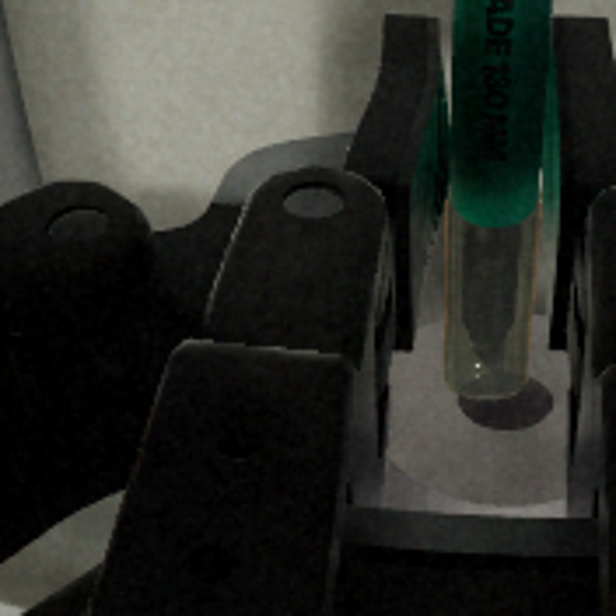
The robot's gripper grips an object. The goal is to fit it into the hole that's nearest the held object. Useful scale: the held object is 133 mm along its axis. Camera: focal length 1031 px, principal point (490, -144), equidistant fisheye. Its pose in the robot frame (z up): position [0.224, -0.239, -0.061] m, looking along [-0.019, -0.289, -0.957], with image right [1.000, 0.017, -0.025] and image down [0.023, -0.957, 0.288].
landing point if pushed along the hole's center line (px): (483, 406)
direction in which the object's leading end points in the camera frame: [-0.03, 0.91, 0.42]
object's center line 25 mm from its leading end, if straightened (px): (491, 277)
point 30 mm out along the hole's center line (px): (516, 265)
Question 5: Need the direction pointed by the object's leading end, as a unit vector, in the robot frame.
[-0.02, -0.99, -0.14]
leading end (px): (484, 390)
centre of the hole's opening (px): (505, 400)
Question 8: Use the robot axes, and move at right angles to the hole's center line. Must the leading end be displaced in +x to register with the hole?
yes
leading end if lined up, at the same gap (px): (506, 385)
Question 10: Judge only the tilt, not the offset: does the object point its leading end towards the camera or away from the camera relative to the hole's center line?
away
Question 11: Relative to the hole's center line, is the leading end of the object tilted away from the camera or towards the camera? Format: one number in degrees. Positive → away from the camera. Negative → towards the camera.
8
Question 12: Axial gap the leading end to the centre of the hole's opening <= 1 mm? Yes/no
no
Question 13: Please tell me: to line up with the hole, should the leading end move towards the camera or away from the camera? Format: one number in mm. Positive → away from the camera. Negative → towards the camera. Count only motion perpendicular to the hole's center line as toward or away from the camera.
1.6
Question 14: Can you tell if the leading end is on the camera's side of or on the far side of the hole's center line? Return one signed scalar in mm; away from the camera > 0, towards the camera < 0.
-1.6
